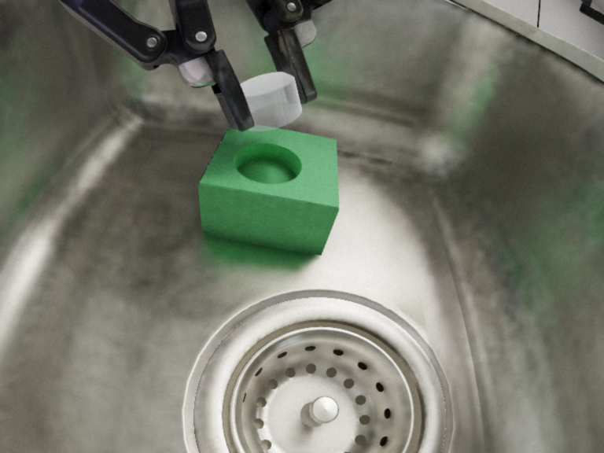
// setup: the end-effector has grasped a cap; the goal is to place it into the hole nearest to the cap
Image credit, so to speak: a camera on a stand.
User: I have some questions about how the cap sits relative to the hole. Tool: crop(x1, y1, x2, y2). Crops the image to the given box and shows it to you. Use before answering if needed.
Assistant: crop(180, 60, 330, 210)
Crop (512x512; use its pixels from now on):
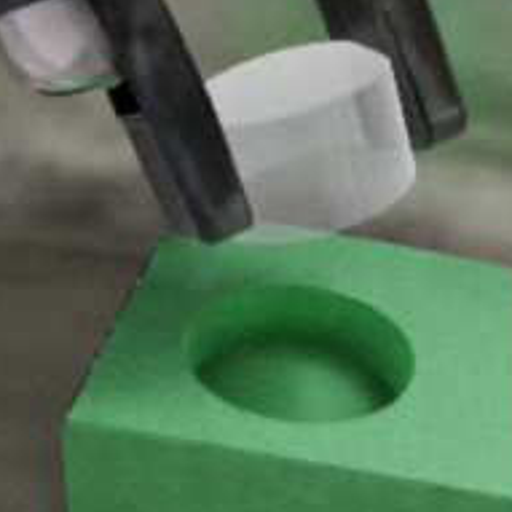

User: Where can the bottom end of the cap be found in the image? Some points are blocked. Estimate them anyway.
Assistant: (314, 190)

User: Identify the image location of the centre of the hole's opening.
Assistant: (299, 347)

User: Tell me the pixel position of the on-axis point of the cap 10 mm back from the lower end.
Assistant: (296, 129)

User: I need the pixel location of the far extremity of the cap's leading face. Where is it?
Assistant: (320, 149)

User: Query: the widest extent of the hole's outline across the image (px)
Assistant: 234

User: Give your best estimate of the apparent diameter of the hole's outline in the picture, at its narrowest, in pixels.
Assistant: 137

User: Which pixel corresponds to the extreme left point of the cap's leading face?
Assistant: (216, 212)

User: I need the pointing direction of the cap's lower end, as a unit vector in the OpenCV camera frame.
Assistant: [0.20, 0.65, 0.73]

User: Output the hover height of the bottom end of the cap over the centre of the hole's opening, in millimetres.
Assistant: 18.6

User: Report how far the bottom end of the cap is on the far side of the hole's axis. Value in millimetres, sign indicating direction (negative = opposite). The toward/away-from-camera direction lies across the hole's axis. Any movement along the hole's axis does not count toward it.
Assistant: +13.4

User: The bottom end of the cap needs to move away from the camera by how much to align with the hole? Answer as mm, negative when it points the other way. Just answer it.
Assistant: -13.4

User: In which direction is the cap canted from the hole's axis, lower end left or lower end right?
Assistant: Right

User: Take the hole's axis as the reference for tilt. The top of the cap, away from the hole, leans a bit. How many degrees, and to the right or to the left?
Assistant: 22° to the left
